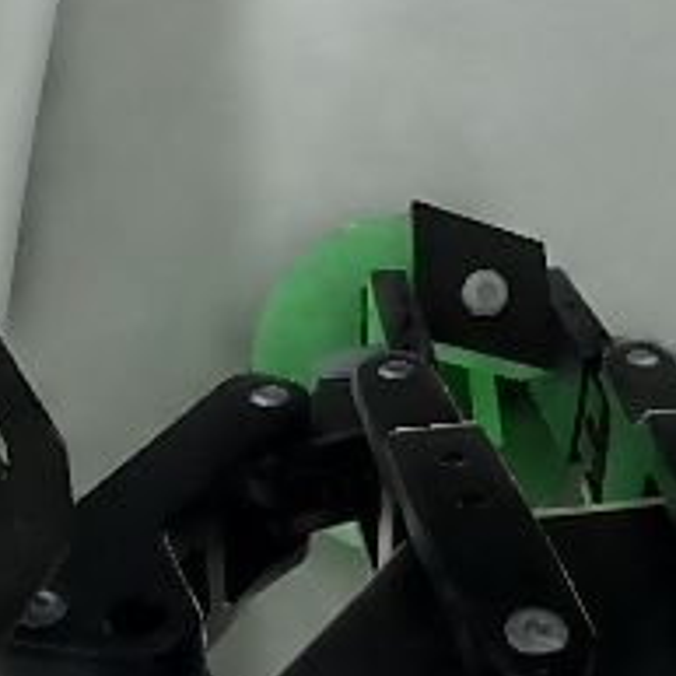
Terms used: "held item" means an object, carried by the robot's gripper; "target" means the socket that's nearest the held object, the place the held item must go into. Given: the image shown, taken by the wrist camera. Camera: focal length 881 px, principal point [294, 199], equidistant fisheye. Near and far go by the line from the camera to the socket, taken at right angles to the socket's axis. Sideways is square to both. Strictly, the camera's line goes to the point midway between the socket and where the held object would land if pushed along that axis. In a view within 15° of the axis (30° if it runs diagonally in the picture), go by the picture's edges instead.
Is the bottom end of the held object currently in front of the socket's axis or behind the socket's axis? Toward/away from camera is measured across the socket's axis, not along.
behind
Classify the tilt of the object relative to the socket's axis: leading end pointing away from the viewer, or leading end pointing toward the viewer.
away
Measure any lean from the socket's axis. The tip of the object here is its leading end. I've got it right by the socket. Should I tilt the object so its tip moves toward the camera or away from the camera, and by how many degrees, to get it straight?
Tip toward the camera, 16°
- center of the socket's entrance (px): [430, 365]
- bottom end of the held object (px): [459, 305]
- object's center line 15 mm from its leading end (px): [474, 293]
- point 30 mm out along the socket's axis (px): [468, 303]
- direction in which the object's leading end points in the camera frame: [0.00, 0.26, 0.97]
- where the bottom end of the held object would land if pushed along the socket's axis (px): [453, 315]
